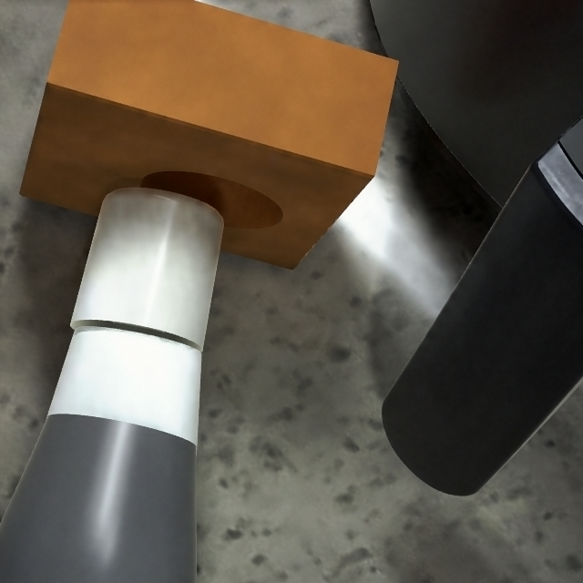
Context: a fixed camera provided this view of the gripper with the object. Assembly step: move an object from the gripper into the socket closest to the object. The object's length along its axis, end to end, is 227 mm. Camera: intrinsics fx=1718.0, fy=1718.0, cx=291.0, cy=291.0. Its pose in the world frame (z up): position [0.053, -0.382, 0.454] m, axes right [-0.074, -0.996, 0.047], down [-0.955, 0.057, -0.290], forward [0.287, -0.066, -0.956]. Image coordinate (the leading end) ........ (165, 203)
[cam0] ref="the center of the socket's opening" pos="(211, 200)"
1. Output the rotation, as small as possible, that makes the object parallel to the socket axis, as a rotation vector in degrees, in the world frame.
[1, 4, -2]
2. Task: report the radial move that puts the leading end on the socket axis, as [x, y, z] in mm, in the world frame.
[-3.1, -10.7, -0.2]
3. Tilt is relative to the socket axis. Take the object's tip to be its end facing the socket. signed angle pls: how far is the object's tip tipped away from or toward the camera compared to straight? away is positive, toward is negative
-4°
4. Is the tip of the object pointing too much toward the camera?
Yes
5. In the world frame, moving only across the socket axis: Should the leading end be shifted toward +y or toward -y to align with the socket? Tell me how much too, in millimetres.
-y, 10.7 mm
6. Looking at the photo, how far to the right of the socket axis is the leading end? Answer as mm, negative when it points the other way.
-11.1
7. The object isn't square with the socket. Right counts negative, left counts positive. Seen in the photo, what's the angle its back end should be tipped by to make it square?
3°
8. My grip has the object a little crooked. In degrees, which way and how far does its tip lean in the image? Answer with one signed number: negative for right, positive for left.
3°
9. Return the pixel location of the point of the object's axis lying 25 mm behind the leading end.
(146, 298)
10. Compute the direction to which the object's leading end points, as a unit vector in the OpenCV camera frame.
[0.17, -0.96, 0.23]
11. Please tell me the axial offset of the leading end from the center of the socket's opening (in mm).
3.4 mm
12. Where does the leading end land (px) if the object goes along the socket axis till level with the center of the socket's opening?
(168, 191)
